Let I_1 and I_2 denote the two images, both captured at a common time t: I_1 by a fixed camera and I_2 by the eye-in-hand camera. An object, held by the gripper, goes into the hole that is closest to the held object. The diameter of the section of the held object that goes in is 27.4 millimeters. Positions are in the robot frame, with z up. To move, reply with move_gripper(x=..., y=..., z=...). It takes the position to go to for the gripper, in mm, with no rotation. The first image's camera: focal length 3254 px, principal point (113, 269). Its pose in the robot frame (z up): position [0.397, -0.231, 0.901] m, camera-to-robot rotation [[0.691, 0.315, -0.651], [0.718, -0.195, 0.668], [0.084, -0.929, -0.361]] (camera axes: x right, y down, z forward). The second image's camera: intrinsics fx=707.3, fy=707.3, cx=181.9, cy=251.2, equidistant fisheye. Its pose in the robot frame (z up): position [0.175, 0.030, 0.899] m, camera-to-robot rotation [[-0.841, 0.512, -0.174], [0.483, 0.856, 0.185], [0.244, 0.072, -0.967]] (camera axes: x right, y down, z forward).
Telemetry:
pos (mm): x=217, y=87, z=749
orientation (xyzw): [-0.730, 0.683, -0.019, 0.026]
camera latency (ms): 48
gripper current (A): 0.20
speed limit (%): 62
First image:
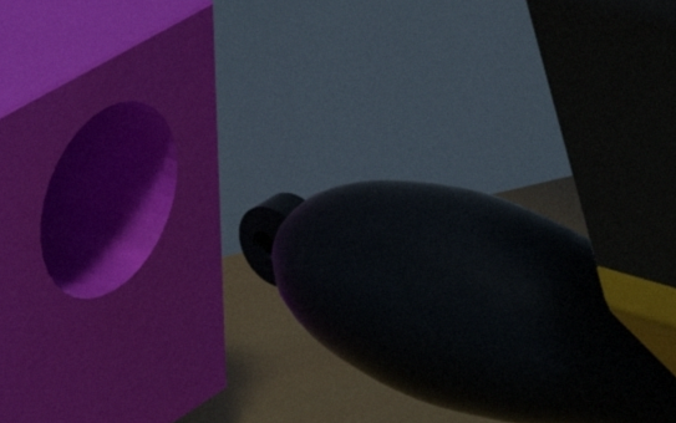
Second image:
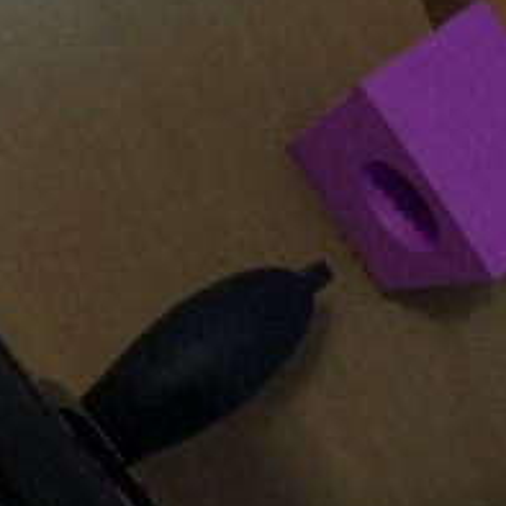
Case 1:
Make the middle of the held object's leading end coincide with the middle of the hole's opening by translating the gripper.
move_gripper(x=191, y=86, z=745)
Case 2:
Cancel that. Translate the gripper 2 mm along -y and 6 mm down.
move_gripper(x=217, y=85, z=743)
